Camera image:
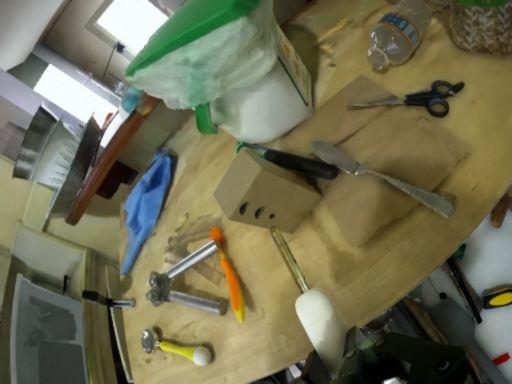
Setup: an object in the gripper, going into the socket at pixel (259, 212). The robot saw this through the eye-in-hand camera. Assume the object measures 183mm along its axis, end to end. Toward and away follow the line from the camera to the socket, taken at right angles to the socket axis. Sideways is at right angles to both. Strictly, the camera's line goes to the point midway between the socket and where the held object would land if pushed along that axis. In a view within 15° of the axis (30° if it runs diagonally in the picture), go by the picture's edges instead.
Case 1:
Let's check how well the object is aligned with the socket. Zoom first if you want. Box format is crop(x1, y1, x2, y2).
crop(230, 170, 330, 270)
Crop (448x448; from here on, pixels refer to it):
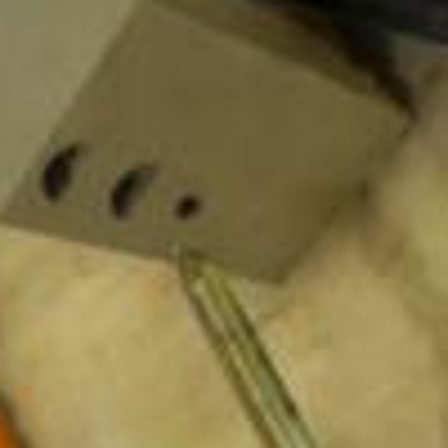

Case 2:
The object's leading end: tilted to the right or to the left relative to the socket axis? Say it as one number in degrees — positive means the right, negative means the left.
7.8

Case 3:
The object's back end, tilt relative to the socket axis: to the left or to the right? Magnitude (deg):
left, 7.8 deg

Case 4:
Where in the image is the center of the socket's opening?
(130, 188)

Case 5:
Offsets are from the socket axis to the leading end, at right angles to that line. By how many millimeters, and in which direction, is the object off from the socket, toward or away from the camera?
8 mm toward the camera

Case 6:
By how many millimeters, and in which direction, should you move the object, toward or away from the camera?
8 mm away from the camera

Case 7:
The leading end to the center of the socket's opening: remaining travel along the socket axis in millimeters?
27 mm

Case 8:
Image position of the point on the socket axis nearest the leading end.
(192, 268)

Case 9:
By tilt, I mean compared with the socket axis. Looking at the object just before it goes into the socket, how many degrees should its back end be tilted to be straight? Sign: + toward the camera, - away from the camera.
+5.5°

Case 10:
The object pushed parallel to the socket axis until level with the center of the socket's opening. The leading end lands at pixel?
(117, 167)

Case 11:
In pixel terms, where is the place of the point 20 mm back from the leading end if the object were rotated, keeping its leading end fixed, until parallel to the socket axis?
(231, 314)
